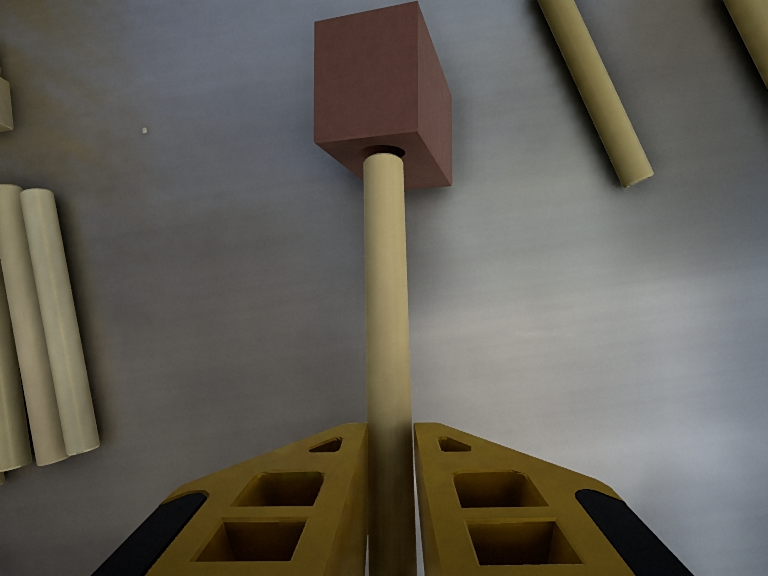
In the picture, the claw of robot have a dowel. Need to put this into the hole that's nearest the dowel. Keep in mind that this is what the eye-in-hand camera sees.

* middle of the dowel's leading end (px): (383, 162)
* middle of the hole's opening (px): (382, 153)
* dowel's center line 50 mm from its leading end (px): (388, 383)
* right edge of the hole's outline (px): (405, 153)
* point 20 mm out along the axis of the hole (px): (382, 232)
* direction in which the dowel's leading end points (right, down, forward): [-0.02, -0.97, 0.23]
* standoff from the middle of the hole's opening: 0.0051 m
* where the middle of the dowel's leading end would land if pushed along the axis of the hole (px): (383, 140)
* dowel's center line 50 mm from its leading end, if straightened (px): (383, 381)
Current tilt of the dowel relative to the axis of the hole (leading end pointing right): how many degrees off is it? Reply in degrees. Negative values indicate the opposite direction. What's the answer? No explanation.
-1
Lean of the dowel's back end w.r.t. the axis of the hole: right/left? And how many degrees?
right, 1°
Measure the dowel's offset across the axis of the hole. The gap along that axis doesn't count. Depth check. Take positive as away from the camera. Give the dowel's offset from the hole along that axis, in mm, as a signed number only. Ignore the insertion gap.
-8.8
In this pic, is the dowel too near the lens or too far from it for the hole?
Too near
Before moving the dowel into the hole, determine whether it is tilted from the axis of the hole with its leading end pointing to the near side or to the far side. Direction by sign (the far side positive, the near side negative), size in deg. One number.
10
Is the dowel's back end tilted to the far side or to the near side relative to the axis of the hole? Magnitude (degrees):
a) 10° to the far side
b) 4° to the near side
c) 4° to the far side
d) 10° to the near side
d
